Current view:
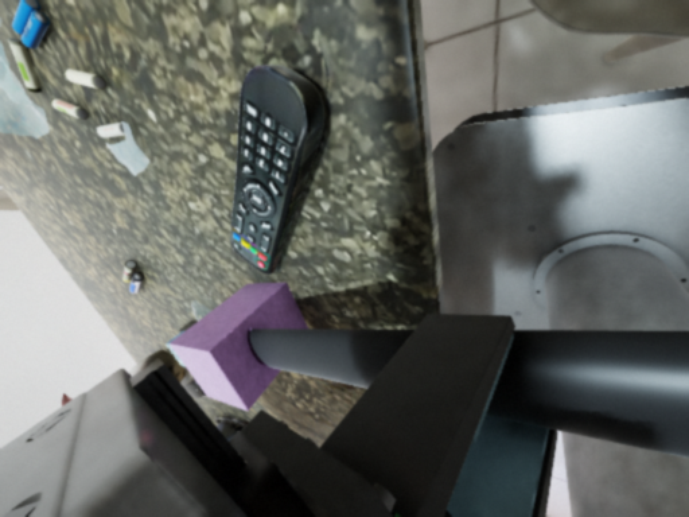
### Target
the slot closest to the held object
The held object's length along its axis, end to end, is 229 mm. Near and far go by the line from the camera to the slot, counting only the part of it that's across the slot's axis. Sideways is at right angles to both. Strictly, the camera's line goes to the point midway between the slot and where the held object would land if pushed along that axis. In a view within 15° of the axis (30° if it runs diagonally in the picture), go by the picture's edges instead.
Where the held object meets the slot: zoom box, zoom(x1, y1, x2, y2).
zoom(210, 200, 460, 450)
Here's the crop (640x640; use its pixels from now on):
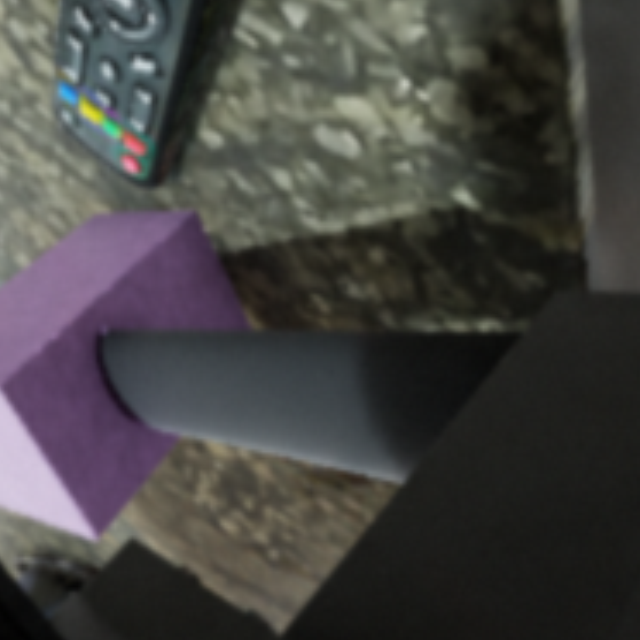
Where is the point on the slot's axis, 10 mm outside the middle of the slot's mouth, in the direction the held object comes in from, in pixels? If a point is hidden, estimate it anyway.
(142, 388)
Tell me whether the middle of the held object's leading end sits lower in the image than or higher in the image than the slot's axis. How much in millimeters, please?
0 mm
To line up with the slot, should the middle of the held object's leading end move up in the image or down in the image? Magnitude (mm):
0 mm
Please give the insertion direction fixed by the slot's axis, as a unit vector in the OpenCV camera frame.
[-0.82, 0.07, 0.56]
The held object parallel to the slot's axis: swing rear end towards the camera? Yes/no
no
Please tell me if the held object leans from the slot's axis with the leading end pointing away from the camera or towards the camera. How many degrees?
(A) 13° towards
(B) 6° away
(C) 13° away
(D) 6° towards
C
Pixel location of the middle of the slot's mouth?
(121, 384)
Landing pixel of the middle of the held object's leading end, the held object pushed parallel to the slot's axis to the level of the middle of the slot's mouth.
(119, 386)
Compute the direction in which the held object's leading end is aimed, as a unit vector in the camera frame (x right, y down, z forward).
[-0.68, 0.17, 0.72]
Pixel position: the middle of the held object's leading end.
(131, 388)
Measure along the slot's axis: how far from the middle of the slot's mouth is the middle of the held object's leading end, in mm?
6 mm
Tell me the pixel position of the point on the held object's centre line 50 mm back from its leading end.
(222, 401)
